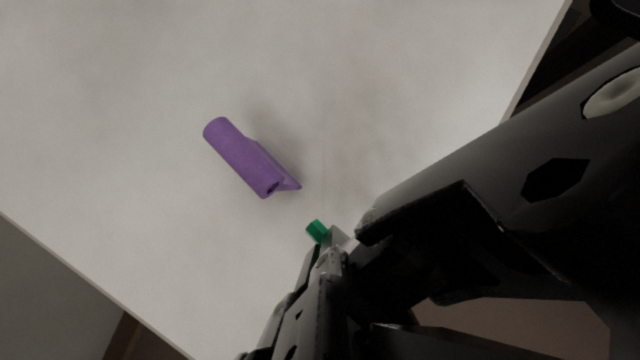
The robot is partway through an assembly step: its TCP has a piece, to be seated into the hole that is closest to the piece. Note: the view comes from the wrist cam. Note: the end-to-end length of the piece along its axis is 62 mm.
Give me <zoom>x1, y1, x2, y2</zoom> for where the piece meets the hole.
<zoom>230, 160, 340, 270</zoom>
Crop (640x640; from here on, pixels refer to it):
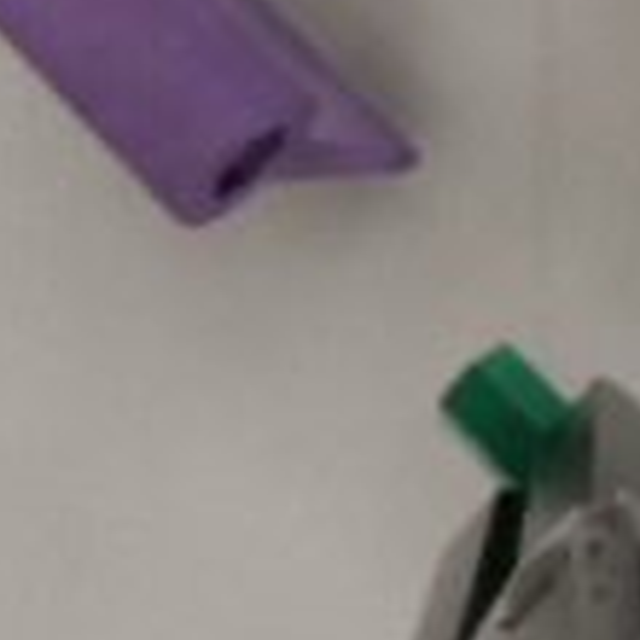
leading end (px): [469, 378]
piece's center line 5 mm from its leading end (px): [513, 424]
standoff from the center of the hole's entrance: 27 mm
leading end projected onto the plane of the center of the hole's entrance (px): [236, 137]
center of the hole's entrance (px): [251, 162]

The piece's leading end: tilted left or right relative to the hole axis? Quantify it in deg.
0°

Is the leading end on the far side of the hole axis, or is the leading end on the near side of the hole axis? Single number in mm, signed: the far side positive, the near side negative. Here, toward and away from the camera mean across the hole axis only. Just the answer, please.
-8

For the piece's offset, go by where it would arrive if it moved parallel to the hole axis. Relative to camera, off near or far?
Near
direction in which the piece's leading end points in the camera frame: [-0.69, -0.65, 0.31]
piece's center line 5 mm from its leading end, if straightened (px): [514, 425]

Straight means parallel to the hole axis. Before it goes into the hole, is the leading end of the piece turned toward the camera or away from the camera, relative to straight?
away

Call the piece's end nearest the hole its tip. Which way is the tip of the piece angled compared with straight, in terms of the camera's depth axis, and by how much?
Away from the camera, 7°
